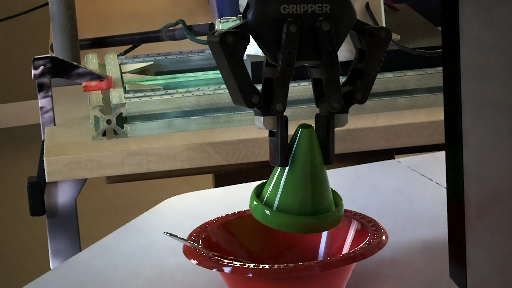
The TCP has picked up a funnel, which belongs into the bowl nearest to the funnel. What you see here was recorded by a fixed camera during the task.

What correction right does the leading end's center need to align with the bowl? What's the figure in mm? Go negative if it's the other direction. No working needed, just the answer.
-9
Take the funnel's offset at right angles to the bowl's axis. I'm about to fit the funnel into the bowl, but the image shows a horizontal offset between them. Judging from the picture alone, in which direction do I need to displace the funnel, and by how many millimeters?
Left, 9 mm.
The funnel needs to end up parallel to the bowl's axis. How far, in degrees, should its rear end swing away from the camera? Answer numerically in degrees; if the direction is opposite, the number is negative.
10
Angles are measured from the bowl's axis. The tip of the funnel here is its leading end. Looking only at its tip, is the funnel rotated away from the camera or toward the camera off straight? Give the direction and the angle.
Away from the camera, 10°
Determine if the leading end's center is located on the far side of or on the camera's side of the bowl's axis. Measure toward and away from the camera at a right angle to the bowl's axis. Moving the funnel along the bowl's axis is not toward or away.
far side
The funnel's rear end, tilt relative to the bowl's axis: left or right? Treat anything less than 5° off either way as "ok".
right
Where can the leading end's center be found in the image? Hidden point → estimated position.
[295, 212]
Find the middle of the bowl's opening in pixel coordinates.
[284, 234]
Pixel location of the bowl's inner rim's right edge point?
[376, 228]
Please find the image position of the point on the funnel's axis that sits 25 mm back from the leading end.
[299, 182]
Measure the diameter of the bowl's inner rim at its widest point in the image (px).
181
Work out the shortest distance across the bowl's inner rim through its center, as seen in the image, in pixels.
58
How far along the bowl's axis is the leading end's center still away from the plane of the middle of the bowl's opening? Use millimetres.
12 mm
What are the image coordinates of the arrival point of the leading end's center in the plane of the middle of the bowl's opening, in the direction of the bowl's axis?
[296, 227]
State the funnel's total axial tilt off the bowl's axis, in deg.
14
